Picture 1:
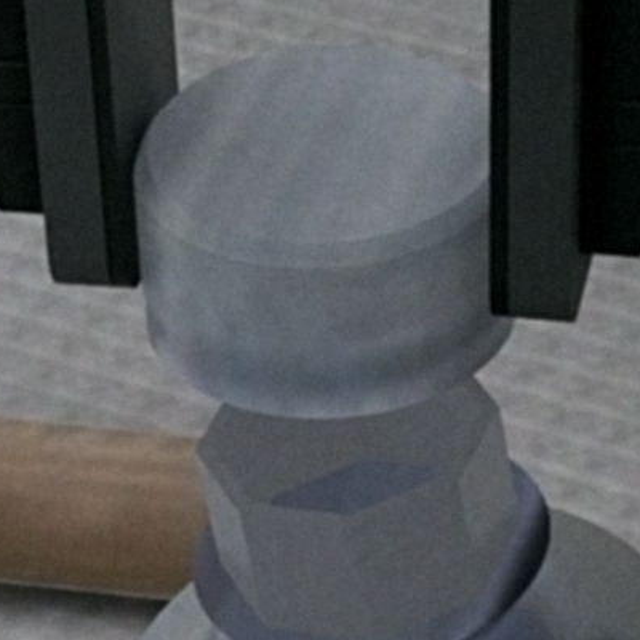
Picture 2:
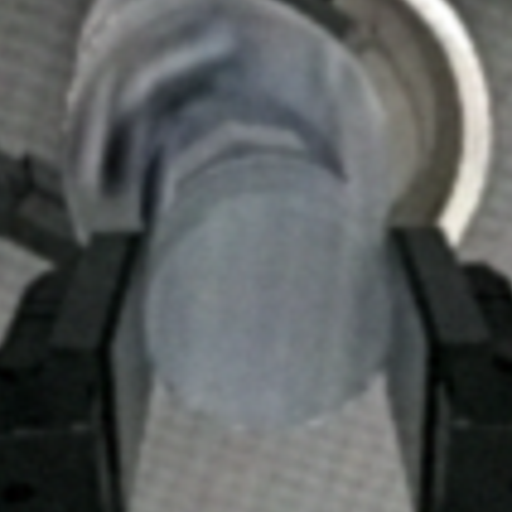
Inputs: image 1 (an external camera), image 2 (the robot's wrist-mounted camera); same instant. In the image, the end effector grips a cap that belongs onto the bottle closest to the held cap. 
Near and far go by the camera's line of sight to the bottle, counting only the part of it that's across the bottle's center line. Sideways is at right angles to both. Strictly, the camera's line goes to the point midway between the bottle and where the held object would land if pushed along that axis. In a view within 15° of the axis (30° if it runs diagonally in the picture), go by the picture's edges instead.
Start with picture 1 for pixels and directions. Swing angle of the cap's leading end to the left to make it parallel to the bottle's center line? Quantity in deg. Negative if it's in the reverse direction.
-7
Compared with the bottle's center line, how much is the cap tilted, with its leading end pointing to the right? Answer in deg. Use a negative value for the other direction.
-7
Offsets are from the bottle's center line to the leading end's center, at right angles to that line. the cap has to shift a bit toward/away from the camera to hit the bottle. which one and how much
toward, 2.5 mm
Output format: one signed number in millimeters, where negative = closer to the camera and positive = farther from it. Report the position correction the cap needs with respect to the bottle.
-2.5
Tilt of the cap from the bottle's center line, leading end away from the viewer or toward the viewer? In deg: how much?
1 degree toward
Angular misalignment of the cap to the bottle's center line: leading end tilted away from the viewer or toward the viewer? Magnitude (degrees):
1 degree toward
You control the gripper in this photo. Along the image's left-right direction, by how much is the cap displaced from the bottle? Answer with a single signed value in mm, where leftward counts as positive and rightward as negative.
-0.7 mm
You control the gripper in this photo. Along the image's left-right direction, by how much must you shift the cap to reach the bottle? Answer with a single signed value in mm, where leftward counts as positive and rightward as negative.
+0.7 mm
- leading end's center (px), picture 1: (330, 306)
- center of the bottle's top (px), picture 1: (346, 428)
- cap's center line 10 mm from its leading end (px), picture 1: (326, 207)
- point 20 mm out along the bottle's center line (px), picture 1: (308, 242)
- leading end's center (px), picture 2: (266, 271)
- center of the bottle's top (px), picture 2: (256, 229)
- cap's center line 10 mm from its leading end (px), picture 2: (267, 300)
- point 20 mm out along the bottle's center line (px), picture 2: (274, 273)
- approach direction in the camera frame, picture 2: [-0.09, -0.30, 0.95]
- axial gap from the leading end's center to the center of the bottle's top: 11.2 mm
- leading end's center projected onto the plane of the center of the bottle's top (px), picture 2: (256, 247)
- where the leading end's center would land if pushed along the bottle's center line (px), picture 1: (351, 408)
